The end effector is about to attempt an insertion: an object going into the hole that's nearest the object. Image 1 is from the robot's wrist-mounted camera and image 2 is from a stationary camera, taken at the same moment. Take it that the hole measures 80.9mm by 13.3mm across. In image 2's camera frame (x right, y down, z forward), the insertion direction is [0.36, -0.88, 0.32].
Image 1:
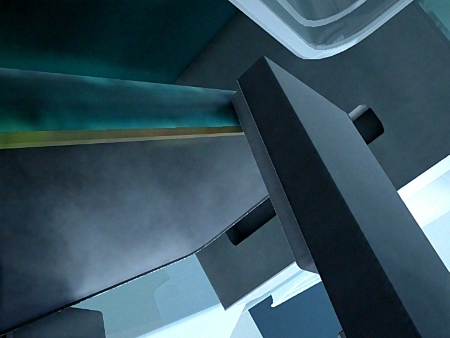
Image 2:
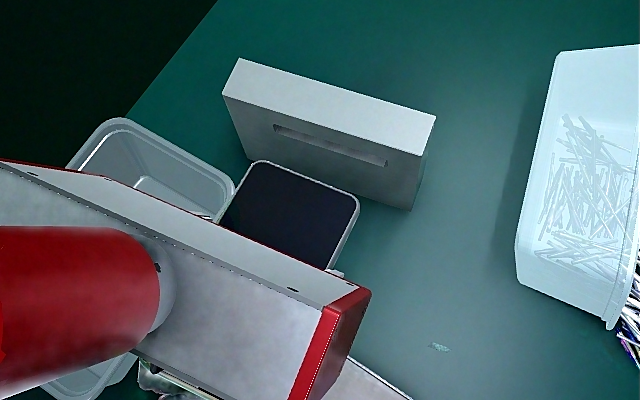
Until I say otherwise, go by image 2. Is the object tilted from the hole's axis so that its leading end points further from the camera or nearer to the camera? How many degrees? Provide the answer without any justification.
further, 6°
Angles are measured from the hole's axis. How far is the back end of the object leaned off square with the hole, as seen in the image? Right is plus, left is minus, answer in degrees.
-5°
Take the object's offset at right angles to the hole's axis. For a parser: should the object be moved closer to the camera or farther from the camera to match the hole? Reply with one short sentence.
It should be moved farther from the camera.
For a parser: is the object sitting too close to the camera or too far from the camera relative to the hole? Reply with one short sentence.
It is too close to the camera.
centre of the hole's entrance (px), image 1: (293, 180)
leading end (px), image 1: (263, 183)
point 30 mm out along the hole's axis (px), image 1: (251, 184)
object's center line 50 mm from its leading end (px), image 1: (183, 204)
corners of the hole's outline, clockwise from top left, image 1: (218, 220), (365, 100), (386, 130), (233, 247)
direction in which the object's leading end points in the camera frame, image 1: [0.48, -0.08, 0.87]
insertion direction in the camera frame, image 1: [0.59, -0.03, 0.81]
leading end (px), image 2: (309, 179)
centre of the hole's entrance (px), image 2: (329, 145)
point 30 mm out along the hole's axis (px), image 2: (313, 185)
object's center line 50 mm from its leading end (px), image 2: (274, 244)
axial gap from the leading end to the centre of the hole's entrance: 28 mm
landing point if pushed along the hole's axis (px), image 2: (324, 142)
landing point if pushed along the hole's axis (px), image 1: (302, 180)
